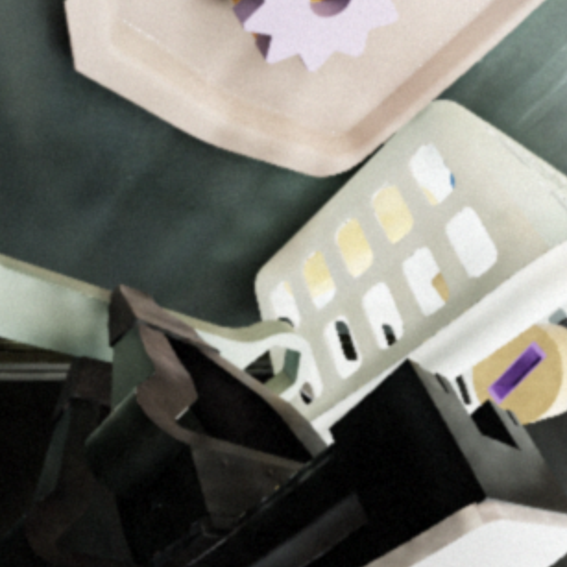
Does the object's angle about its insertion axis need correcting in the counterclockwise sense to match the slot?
No.

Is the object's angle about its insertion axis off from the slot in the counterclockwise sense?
Yes.

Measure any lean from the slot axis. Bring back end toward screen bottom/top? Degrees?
Toward screen bottom, 11°

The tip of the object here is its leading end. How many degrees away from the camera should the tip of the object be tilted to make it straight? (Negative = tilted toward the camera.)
-3°

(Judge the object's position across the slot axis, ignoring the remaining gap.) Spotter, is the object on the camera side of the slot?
No

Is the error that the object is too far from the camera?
Yes

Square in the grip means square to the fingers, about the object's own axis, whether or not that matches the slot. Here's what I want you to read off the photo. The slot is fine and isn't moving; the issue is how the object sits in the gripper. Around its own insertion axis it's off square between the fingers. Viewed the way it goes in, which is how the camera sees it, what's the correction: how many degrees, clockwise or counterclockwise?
15 degrees clockwise

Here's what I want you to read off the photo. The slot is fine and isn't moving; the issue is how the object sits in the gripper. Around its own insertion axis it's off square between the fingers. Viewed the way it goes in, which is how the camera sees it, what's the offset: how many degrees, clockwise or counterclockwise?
15 degrees counterclockwise

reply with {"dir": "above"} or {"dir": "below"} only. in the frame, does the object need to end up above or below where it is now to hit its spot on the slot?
{"dir": "below"}

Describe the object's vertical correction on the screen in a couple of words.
Move it down

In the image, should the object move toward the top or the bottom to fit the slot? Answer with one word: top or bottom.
bottom
